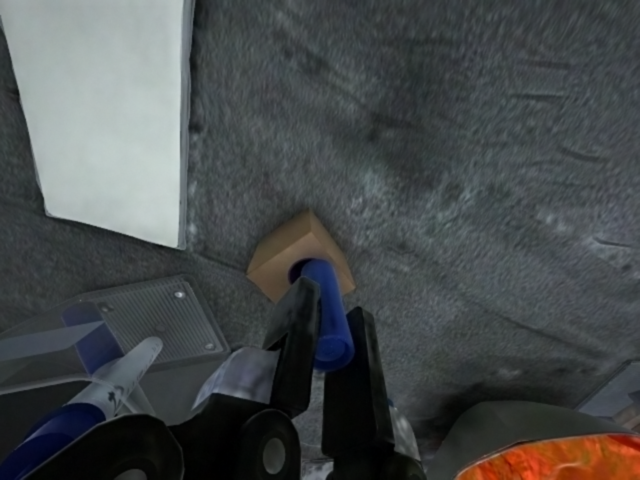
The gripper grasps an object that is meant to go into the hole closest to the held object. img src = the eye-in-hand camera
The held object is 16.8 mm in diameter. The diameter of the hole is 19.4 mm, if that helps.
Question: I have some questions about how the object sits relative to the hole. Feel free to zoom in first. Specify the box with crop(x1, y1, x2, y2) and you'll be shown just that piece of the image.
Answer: crop(240, 220, 390, 370)
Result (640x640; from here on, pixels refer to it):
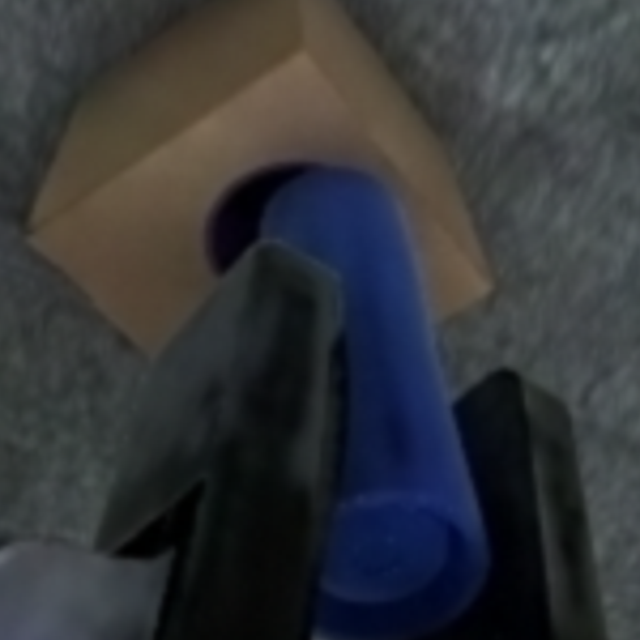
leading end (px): [332, 229]
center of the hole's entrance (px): [294, 239]
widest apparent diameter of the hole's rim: 164 px
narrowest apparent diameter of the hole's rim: 137 px
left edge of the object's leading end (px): [259, 236]
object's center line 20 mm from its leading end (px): [348, 345]
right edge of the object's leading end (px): [404, 222]
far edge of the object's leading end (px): [336, 288]
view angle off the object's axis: 33°
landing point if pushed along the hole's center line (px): [331, 217]

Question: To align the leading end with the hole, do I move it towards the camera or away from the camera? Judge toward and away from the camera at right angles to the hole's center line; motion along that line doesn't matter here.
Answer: away

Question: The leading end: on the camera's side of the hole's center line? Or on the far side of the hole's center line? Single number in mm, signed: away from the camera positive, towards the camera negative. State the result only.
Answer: -2.6
